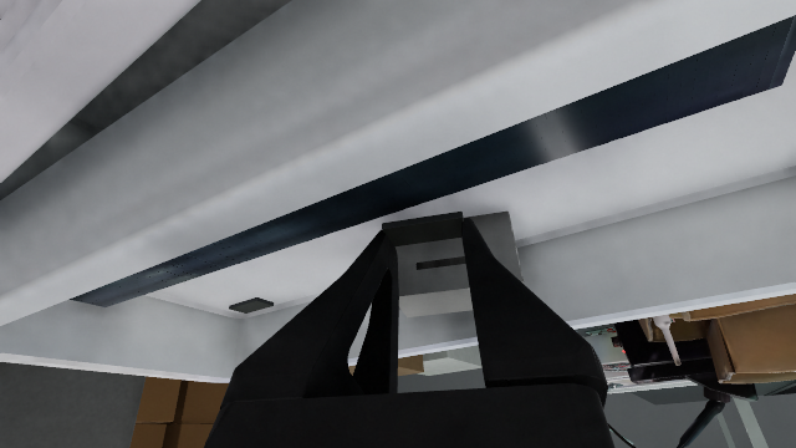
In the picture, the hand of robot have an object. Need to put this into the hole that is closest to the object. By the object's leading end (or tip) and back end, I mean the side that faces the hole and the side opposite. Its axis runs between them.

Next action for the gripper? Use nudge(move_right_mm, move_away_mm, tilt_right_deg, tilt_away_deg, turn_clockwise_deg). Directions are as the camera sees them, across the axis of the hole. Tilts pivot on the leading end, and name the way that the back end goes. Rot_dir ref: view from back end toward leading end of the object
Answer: nudge(4.8, 2.2, 1, 0, -1)
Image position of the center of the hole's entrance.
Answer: (448, 262)
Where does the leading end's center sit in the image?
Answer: (428, 239)
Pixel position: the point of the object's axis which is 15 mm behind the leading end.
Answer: (421, 220)
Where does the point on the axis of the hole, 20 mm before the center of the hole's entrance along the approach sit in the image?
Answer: (443, 243)
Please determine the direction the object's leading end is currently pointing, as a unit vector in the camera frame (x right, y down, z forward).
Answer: [0.23, 0.46, 0.86]
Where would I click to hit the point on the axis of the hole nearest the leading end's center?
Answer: (439, 230)
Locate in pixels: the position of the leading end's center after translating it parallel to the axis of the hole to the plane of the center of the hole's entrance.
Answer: (439, 269)
